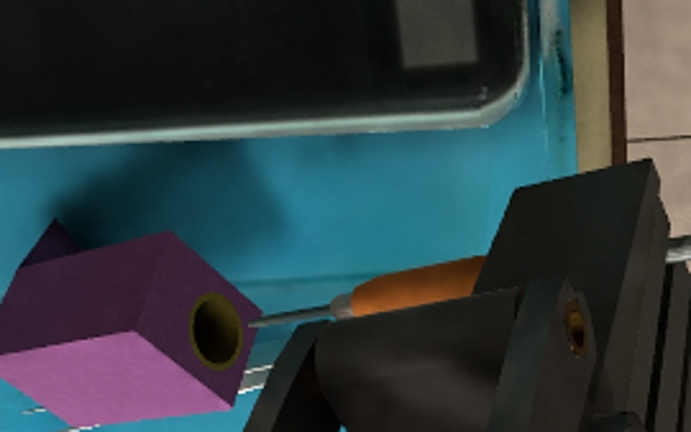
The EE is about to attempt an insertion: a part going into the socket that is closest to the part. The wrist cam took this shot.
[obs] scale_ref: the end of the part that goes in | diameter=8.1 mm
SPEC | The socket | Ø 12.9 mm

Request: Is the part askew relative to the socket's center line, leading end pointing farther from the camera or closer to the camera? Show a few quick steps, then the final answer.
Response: If it were straight, the part would be seen about 49° from end-on
It's seen about 54° from end-on
Its back end leans 54 - 49 = 5° farther from the camera, so its leading end points closer to the camera
Final answer: closer
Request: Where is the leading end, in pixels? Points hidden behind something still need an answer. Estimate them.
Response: (247, 323)
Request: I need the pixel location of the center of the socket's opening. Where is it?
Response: (216, 331)
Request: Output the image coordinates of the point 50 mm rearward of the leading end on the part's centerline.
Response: (485, 282)
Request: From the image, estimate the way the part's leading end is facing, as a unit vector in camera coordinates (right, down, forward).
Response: [-0.83, 0.19, 0.53]
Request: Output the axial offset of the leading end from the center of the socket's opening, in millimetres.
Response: 8.3 mm
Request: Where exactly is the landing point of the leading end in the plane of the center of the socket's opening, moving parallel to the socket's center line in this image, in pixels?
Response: (215, 329)
